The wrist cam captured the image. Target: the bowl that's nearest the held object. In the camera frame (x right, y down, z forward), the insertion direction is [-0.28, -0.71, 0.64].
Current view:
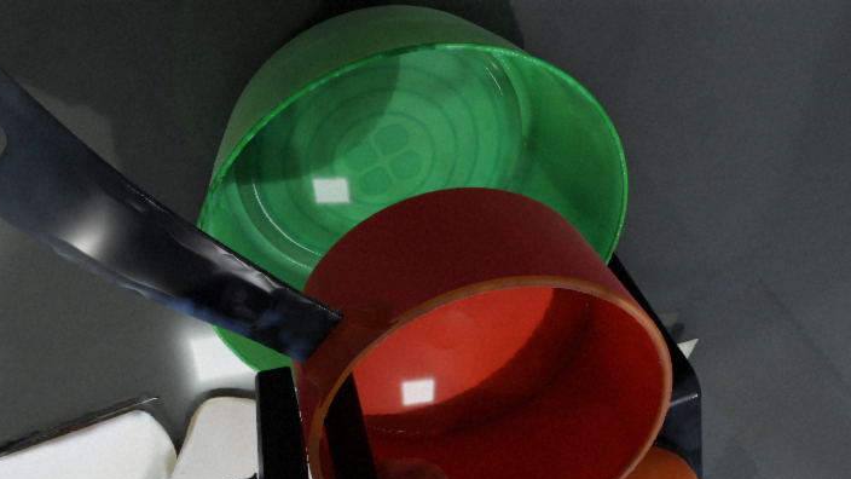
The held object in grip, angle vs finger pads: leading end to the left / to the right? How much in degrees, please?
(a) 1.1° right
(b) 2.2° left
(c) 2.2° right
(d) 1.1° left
b

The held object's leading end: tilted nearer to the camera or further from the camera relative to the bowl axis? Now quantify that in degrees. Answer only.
Further, 6.6°

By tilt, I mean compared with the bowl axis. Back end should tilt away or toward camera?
away

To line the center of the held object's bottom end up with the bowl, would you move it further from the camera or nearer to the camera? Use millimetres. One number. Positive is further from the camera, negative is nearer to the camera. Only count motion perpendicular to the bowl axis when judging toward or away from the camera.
14.4

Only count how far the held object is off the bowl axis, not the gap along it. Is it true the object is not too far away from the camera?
Yes

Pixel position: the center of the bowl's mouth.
(421, 255)

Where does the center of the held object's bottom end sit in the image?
(439, 319)

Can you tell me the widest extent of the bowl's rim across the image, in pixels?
437 px

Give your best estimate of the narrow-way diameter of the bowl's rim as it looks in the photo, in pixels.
331 px

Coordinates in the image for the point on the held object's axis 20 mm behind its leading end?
(464, 378)

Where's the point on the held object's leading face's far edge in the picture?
(478, 412)

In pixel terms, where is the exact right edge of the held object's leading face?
(579, 261)

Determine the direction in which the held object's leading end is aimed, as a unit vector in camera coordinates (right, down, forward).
[-0.26, -0.63, 0.73]

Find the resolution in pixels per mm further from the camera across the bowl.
2.7

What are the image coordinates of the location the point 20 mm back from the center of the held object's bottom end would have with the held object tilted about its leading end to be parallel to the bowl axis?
(466, 385)

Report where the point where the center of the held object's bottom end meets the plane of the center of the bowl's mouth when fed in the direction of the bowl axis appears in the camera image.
(399, 219)
